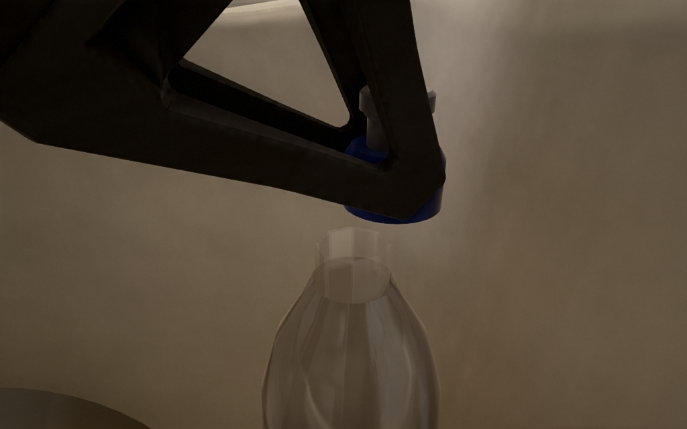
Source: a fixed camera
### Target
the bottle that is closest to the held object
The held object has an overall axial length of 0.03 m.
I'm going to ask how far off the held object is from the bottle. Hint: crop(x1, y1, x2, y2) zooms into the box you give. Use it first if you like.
crop(280, 90, 560, 370)
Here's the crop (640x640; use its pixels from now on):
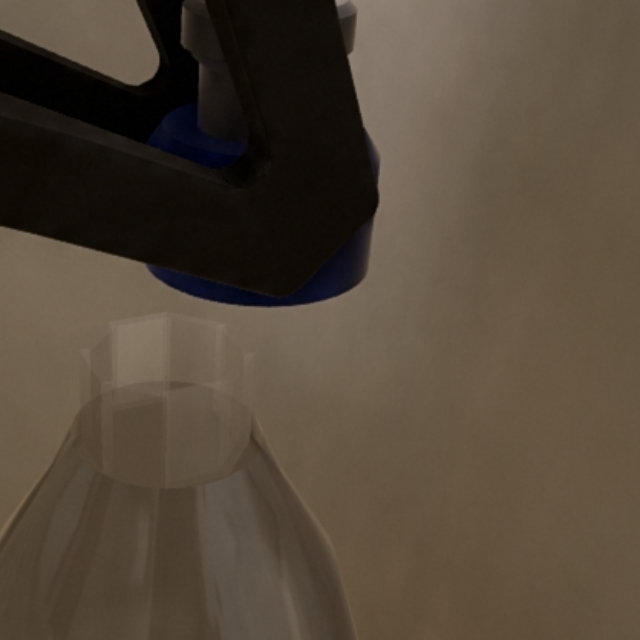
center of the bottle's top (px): (167, 351)
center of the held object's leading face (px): (254, 255)
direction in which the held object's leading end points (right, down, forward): [-0.01, 0.90, 0.44]
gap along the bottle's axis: 12 mm
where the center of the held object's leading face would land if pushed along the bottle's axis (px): (249, 345)
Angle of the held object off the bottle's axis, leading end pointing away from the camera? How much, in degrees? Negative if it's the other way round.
1
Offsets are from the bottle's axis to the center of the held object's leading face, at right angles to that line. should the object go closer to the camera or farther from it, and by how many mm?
closer to the camera, 2 mm
